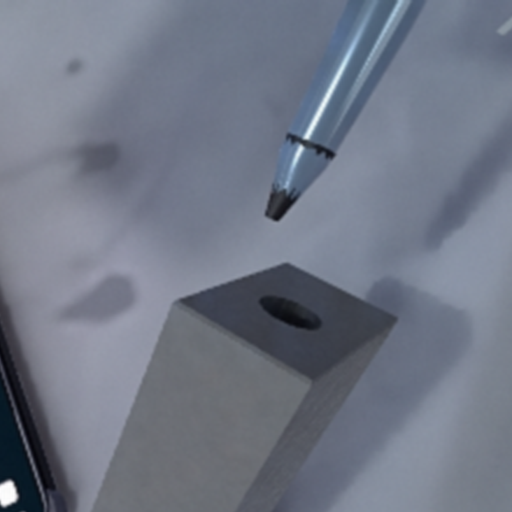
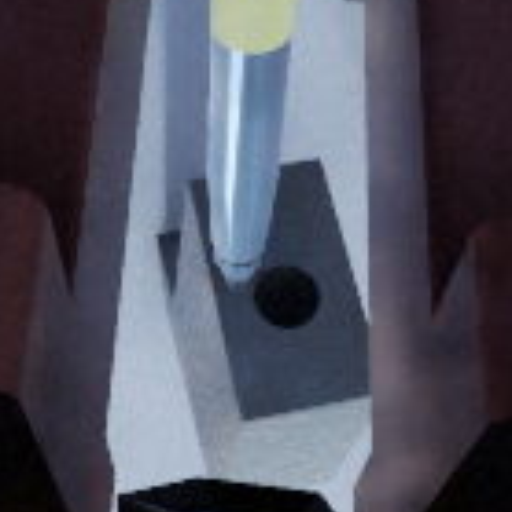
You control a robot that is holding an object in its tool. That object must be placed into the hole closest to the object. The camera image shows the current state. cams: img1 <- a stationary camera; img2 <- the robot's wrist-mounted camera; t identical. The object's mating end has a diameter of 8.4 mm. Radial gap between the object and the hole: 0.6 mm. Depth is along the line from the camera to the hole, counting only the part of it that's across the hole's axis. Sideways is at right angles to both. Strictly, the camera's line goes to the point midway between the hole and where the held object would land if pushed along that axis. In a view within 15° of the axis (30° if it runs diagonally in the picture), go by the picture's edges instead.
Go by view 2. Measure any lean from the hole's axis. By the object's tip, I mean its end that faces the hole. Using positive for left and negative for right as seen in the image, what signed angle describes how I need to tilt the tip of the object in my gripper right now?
6°
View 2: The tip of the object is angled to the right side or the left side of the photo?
It is angled to the right side.
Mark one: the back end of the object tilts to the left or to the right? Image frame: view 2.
left
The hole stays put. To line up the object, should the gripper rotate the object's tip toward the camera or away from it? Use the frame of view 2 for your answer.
Rotate the tip 10° away from the camera.
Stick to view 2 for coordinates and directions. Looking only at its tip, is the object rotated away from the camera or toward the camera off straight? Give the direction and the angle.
Toward the camera, 10°
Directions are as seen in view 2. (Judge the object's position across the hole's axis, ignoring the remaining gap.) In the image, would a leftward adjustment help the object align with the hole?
No
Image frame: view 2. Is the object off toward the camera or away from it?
toward
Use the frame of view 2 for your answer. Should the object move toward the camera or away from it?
away
